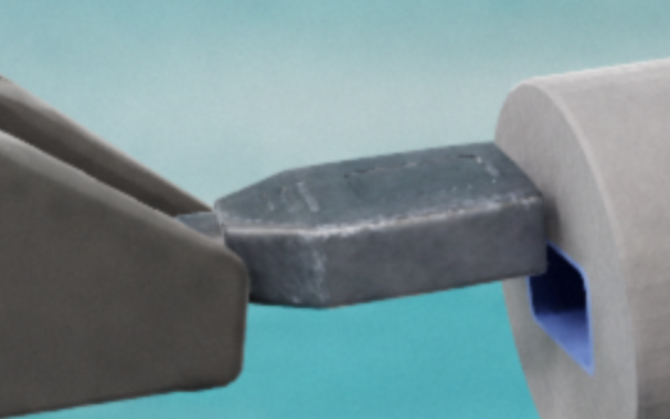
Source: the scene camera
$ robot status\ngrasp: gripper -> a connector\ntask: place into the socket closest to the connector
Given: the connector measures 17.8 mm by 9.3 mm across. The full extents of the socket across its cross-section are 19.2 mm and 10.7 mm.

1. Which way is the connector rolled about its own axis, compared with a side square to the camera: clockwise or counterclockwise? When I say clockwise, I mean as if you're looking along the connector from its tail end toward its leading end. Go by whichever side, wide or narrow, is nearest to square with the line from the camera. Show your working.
Across its leading end, its midline runs from (520, 162) to (524, 245)
Square to the camera, that would run from (514, 159) to (529, 248)
So it's rolled about 23° clockwise
Answer: clockwise
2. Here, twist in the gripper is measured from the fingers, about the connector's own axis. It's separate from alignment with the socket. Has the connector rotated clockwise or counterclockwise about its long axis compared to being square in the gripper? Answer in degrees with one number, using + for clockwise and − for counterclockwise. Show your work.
Across its leading end, its midline runs from (520, 162) to (524, 245)
Square in the fingers, that would run from (517, 160) to (526, 247)
So it's rolled about 11° clockwise
Answer: +11
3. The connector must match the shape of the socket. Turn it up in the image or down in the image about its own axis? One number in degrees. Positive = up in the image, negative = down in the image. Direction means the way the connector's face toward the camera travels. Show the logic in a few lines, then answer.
Across its leading end, its midline runs from (520, 162) to (524, 245)
Matched to the socket, that would run from (518, 160) to (525, 247)
So it's rolled about 7° down in the image
Answer: +7
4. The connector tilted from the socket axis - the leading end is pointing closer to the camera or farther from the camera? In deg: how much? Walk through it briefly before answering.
Leading end at (522, 204)
20 mm back along its center line: (332, 233)
If it were straight, that would be at (333, 238)
The difference has a component of 0.3 px closer to the camera
At about 1.47 px/mm, that's 0.3 / 1.47 = 0.2 mm
Its tail end leans asin(0.2 / 20) = 1° that way, so its leading end points farther from the camera
Answer: 1 degree farther
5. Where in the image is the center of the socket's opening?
(556, 295)
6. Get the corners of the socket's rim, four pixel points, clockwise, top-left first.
(523, 224), (584, 273), (592, 372), (532, 315)
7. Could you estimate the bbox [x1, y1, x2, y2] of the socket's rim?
[523, 224, 592, 372]
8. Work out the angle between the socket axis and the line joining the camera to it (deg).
73
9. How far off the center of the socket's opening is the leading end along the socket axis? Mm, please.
1.5 mm
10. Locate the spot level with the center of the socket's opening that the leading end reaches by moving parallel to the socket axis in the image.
(536, 202)
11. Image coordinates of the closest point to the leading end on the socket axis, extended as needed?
(543, 298)
